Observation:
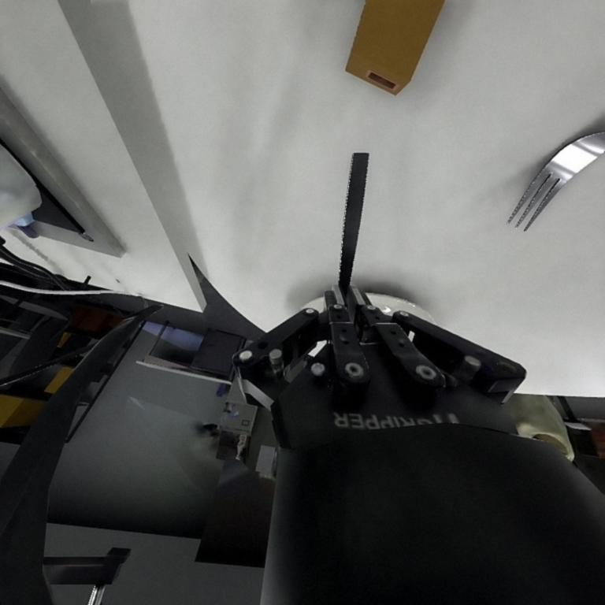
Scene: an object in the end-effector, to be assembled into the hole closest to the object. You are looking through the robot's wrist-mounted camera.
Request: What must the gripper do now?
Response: Tilt the object's rear end 18° to the left, pivoting on its leading end. Shift the object 3.4 mm to the left. Then slide it straight in.
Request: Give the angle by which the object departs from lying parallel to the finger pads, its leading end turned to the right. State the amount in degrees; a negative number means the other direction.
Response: 0
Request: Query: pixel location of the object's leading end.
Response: (360, 153)
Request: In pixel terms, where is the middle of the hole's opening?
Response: (381, 81)
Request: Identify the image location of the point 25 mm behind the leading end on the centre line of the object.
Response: (354, 199)
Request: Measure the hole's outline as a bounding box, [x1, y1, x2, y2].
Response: [367, 71, 396, 89]
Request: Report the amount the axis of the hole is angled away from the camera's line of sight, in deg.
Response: 71
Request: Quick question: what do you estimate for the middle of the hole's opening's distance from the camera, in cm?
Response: 16.3 cm
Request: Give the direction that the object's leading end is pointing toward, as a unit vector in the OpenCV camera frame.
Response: [0.01, -0.88, -0.48]
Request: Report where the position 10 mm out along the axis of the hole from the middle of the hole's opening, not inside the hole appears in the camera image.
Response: (372, 105)
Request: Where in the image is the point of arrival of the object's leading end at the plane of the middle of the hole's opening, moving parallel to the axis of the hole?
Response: (388, 82)
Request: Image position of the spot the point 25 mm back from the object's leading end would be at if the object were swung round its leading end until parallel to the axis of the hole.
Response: (343, 196)
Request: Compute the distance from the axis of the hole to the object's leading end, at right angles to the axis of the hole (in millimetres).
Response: 3.4
